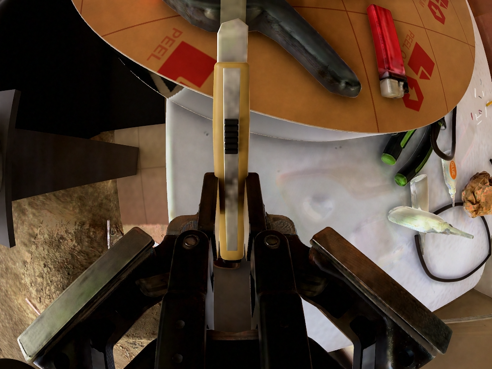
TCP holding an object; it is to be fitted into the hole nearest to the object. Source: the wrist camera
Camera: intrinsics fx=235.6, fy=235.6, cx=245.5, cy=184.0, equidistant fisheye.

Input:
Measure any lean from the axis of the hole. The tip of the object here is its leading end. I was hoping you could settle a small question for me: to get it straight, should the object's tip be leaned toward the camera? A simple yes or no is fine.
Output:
Yes

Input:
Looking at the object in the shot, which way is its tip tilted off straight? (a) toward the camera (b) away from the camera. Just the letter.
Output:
b

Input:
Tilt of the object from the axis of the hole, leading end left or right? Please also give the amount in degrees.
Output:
7° right

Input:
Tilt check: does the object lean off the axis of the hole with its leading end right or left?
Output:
Right

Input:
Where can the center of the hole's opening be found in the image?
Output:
(225,262)

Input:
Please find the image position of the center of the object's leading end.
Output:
(232,259)

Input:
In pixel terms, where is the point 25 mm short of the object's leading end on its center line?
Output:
(231,234)

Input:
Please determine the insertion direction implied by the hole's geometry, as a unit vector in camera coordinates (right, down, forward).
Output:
[-0.18, 0.91, 0.37]

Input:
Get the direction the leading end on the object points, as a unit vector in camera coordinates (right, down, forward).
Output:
[-0.03, 0.82, 0.58]

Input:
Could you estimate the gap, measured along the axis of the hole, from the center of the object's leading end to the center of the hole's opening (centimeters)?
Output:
0.38

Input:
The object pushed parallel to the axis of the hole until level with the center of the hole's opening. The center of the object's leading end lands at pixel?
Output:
(231,264)
